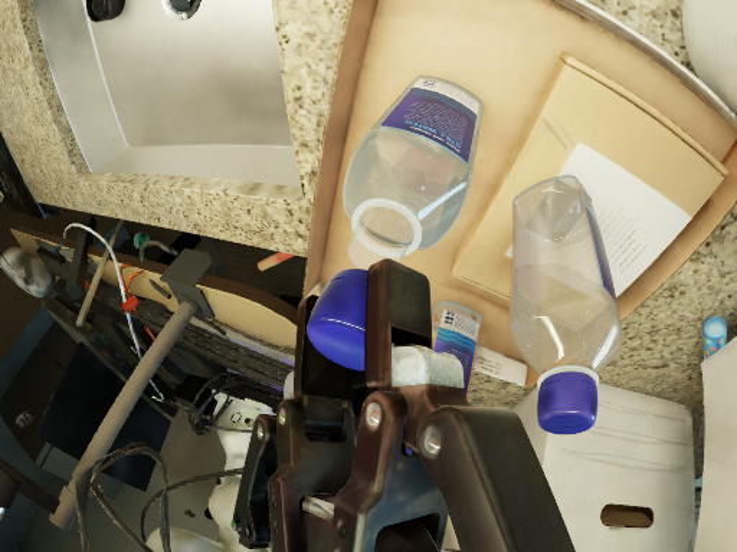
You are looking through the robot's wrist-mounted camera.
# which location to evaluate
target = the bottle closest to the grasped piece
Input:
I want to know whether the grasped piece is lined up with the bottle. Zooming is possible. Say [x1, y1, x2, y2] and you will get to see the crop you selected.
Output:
[270, 170, 500, 400]
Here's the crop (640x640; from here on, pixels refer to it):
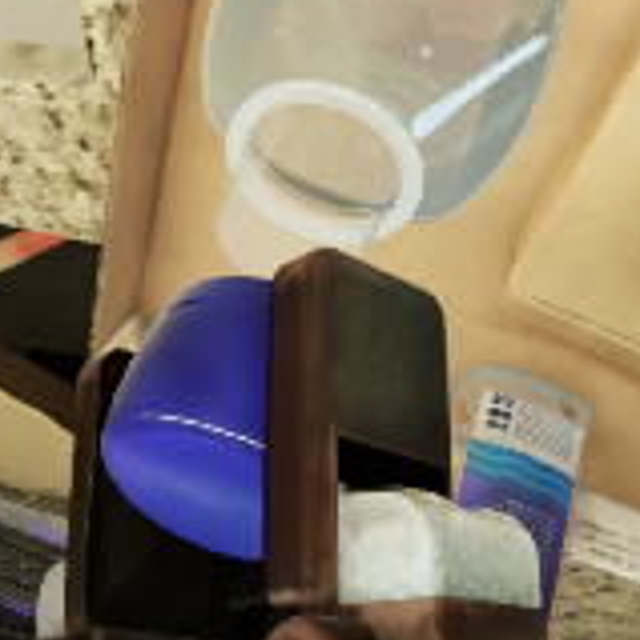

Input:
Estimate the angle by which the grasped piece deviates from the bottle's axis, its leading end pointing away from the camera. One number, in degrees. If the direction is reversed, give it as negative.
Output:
-1

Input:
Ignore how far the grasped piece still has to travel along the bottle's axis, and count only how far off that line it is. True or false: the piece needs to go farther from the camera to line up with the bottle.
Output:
True

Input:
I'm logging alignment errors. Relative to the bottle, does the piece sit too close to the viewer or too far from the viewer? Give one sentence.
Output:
It sits too close to the viewer.

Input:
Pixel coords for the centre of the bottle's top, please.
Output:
(288,242)

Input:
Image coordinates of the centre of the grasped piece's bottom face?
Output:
(275,358)

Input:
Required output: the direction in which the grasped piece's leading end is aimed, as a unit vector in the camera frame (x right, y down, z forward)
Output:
[0.32, -0.70, 0.64]

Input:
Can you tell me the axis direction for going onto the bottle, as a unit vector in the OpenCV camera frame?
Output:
[0.32, -0.69, 0.65]

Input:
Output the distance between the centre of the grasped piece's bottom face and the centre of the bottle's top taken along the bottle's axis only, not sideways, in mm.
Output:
26.0 mm

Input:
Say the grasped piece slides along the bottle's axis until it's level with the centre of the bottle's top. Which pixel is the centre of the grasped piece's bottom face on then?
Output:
(332,225)

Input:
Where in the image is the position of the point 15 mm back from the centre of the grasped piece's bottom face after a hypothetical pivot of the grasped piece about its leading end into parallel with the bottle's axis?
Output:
(234,451)

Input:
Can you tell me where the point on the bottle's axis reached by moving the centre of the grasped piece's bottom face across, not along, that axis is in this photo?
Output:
(227,371)
